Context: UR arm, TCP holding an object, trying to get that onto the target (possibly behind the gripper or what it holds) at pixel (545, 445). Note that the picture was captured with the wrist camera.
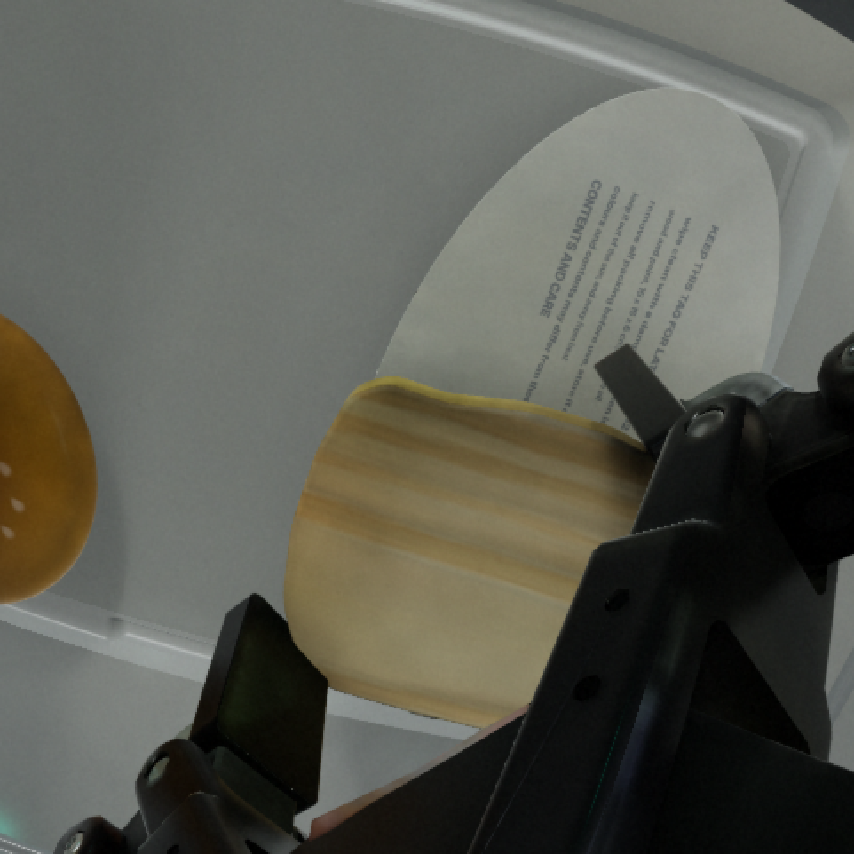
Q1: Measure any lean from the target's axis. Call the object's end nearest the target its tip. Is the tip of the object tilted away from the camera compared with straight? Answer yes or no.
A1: yes
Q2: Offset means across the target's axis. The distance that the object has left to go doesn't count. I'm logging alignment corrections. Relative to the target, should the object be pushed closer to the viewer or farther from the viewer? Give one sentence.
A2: It should be pushed closer to the viewer.
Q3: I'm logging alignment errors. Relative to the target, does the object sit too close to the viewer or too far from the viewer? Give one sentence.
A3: It sits too far from the viewer.
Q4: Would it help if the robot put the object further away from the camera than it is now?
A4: No
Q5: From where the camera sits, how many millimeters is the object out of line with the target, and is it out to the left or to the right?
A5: 12.1 mm, to the left
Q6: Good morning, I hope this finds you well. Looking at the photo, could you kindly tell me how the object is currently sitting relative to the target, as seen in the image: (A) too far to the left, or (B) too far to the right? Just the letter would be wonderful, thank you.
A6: A
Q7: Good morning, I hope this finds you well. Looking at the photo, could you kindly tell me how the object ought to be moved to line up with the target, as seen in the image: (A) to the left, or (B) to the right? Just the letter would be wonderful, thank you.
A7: B
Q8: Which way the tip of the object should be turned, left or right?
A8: It should be turned to the right.
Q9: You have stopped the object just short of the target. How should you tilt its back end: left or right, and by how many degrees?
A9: Left, 1.9°
